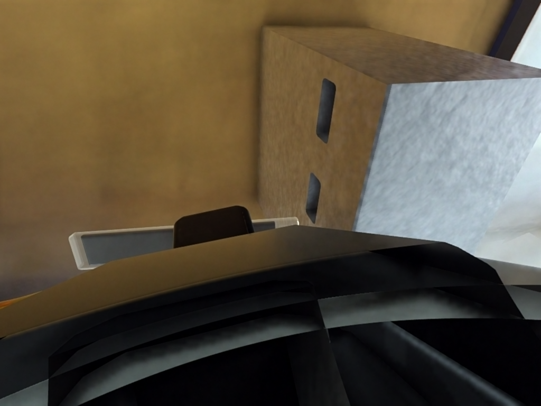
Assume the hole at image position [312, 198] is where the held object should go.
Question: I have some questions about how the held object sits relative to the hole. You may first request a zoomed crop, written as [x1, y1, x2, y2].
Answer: [200, 120, 410, 330]
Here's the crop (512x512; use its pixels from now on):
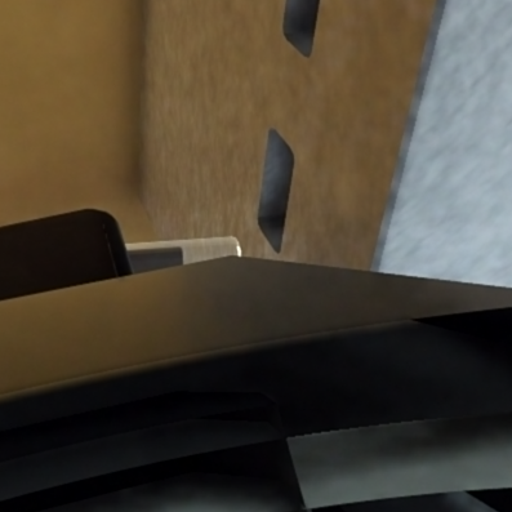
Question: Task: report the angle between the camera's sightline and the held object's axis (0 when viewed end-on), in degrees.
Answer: 86°
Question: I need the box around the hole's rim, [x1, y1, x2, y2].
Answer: [256, 122, 295, 258]
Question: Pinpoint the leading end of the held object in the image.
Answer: (240, 282)
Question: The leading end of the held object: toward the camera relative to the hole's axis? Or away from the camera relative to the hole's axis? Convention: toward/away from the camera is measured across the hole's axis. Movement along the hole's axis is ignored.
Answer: away
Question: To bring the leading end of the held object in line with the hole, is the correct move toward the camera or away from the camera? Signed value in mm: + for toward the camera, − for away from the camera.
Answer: +6
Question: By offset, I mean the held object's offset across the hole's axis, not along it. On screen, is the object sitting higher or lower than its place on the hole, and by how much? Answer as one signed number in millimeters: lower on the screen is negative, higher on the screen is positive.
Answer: -10 mm
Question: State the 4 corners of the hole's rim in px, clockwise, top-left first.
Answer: (269, 122), (295, 154), (279, 258), (256, 223)
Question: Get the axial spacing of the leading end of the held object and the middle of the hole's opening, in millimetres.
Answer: 4 mm
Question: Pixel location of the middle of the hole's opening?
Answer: (274, 191)
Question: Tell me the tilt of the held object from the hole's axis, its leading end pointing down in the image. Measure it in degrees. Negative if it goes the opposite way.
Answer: +5
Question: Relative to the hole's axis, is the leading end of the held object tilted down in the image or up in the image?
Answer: down
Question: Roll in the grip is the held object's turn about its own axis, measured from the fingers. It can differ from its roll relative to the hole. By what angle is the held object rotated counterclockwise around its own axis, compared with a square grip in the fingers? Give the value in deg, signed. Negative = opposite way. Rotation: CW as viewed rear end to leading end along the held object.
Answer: +14
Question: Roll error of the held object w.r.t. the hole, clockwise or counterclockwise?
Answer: counterclockwise
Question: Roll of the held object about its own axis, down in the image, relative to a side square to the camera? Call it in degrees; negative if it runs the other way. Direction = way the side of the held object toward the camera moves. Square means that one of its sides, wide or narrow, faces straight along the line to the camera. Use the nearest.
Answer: +26
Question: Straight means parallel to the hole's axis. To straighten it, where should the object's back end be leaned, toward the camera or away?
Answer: It should be leaned toward the camera.
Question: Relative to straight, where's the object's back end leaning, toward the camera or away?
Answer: It's leaning away from the camera.
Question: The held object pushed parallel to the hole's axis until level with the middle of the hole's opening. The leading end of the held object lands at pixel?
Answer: (269, 277)
